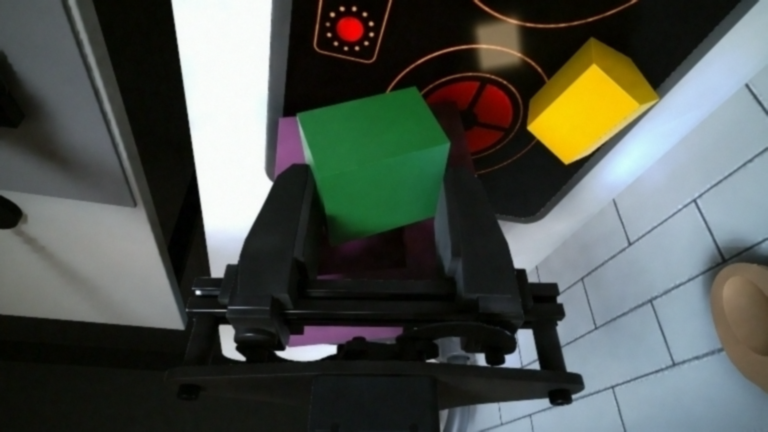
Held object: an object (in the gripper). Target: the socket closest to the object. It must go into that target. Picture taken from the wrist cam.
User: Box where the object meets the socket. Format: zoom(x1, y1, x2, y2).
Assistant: zoom(230, 90, 520, 380)
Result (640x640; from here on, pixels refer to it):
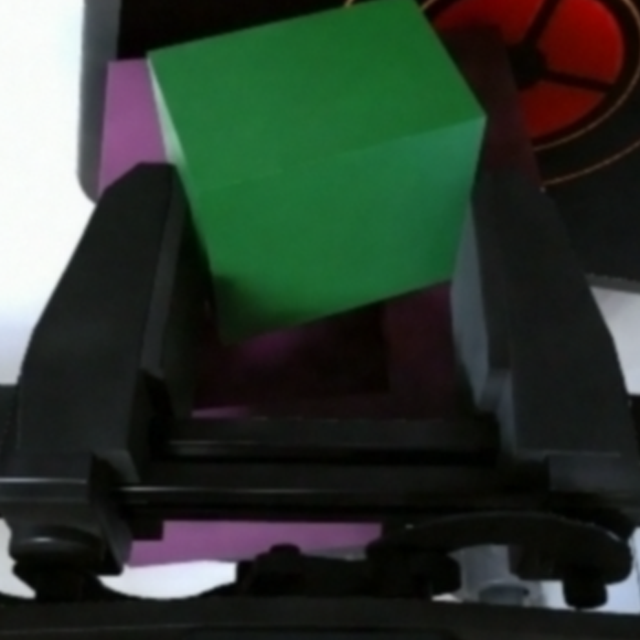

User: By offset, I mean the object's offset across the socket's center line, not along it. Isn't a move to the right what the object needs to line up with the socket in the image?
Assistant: No

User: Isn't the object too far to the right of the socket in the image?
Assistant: Yes

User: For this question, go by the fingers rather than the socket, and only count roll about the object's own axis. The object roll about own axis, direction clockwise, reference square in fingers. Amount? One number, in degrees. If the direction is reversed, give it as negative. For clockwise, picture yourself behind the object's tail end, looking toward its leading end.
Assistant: -21

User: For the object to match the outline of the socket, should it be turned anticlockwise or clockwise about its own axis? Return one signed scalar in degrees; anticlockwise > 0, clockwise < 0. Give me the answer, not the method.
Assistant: -15

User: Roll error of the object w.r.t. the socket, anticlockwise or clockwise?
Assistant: anticlockwise

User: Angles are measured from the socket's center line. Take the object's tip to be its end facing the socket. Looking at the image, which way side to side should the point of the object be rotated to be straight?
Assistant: Right

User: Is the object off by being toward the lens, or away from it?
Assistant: Toward the lens, 1.9 mm.

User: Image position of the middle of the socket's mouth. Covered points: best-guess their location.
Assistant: (271, 328)

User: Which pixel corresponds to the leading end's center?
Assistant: (314, 248)

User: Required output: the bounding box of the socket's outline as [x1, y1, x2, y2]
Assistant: [153, 251, 396, 414]

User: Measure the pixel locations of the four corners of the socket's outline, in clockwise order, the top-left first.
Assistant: (157, 273), (378, 251), (396, 390), (153, 414)

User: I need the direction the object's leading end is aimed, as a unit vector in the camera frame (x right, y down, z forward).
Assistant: [-0.02, 0.57, 0.82]

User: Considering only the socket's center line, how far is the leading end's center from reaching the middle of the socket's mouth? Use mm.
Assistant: 24.9 mm

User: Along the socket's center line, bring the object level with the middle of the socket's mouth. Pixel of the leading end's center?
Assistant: (323, 329)

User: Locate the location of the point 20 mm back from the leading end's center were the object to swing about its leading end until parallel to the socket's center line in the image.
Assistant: (304, 166)
